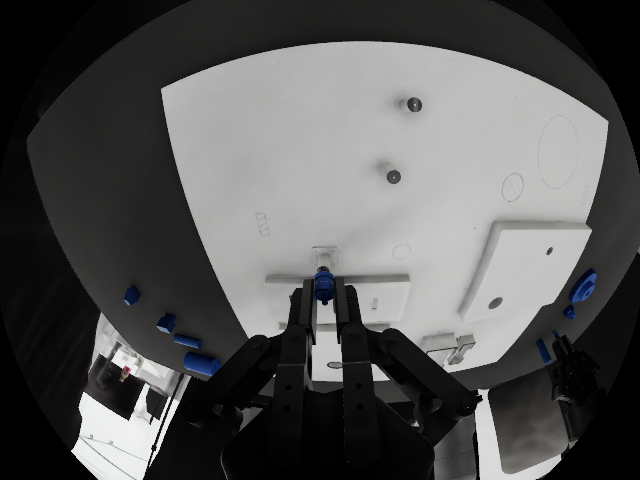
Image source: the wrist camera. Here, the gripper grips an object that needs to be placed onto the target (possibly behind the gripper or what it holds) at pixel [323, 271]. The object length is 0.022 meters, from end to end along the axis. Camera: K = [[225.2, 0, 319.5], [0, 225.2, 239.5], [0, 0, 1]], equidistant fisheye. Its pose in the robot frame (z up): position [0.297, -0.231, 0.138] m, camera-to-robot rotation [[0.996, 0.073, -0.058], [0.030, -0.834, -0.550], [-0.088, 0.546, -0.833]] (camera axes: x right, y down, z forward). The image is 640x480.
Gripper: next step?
Swing the object's rear end 5 degrees left and 2 degrees toward the camera, pivoting on its leading end. Move the object 1.0 mm left and 4.9 mm toward the camera. Then slide it straight on.
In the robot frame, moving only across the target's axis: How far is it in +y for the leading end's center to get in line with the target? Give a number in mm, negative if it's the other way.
4.9
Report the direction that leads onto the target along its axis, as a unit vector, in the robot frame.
[0.00, 0.00, -1.00]
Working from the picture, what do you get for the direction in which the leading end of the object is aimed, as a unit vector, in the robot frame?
[-0.09, 0.04, -1.00]
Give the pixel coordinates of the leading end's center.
[324, 278]
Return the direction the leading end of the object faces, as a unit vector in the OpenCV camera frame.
[0.00, -0.59, 0.81]
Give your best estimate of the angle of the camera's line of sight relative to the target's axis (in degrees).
41 degrees
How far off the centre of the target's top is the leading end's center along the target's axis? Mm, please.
1.6 mm
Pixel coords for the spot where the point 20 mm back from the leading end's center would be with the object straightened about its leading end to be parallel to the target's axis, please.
[321, 300]
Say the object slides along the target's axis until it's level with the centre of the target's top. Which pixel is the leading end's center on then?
[324, 276]
